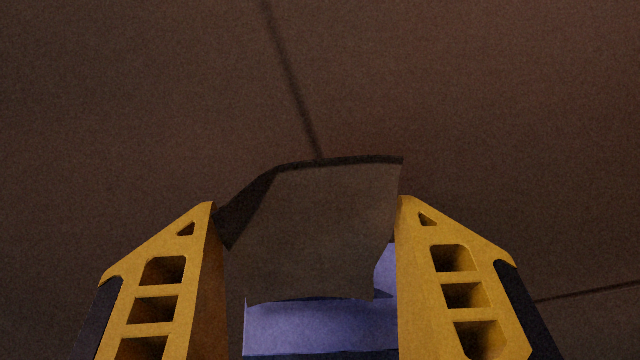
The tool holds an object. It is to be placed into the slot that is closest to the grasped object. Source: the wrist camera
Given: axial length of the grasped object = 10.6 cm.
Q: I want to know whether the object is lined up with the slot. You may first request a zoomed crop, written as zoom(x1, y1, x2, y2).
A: zoom(220, 40, 520, 340)
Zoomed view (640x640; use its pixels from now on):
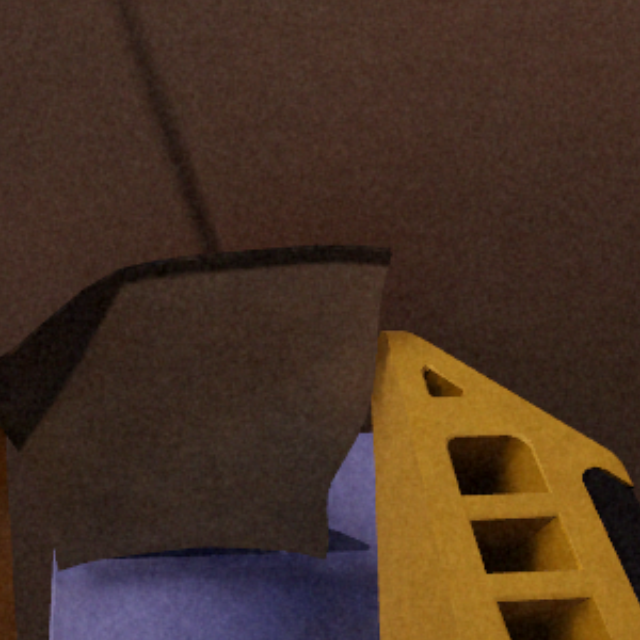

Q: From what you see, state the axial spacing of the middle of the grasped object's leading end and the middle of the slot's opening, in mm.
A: 5.5 mm

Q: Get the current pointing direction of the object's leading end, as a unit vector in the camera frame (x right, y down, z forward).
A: [-0.03, 0.57, 0.82]

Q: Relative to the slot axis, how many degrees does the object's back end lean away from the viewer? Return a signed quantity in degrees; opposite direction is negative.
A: 0

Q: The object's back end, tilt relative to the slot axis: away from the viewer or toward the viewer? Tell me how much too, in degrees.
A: 0°

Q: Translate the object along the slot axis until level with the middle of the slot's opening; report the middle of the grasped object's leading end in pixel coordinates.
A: (191, 564)

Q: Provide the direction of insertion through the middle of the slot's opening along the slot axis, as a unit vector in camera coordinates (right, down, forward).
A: [-0.04, 0.57, 0.82]

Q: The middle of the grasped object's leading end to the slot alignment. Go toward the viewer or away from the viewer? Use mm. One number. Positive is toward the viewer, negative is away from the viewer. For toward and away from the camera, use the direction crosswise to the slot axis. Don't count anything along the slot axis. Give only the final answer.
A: -6.9

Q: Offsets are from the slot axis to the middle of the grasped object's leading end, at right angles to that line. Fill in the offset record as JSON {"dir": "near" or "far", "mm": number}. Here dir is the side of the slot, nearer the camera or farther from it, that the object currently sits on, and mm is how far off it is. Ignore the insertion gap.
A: {"dir": "near", "mm": 6.9}

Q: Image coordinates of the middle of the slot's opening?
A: (239, 540)

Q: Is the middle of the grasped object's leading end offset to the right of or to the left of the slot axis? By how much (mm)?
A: left, 9.8 mm

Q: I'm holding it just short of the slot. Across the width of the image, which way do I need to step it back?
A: To the right.

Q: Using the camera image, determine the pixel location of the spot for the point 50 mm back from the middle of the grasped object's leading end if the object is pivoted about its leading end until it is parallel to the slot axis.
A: (198, 452)

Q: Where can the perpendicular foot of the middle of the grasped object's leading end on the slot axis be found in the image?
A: (240, 531)

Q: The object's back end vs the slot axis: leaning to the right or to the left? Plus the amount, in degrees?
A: left, 1°

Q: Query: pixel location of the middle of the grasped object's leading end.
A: (192, 555)
